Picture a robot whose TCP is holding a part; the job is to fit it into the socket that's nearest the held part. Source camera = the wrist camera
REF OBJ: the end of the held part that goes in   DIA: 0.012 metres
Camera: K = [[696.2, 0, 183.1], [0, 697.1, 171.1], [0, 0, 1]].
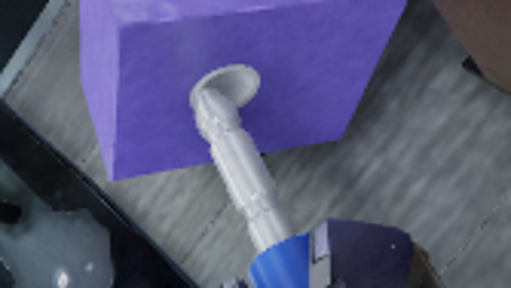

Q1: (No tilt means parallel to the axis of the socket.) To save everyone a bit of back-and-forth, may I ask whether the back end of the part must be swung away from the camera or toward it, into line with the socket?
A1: Toward
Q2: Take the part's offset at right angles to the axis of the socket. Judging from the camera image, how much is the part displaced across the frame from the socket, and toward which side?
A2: 5.8 mm toward the left
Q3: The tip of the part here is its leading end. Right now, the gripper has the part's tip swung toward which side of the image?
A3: Left
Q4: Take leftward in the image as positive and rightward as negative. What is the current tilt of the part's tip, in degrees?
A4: 3°
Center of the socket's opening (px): (225, 91)
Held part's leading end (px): (205, 95)
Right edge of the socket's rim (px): (252, 79)
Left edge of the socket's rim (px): (197, 103)
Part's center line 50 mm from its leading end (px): (277, 240)
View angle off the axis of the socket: 53°
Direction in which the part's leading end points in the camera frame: [-0.36, -0.80, 0.48]
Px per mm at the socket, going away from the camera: 2.0
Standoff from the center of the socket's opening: 0.8 mm
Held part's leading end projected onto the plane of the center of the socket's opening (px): (204, 93)
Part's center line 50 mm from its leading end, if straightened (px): (265, 240)
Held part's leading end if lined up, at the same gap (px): (225, 93)
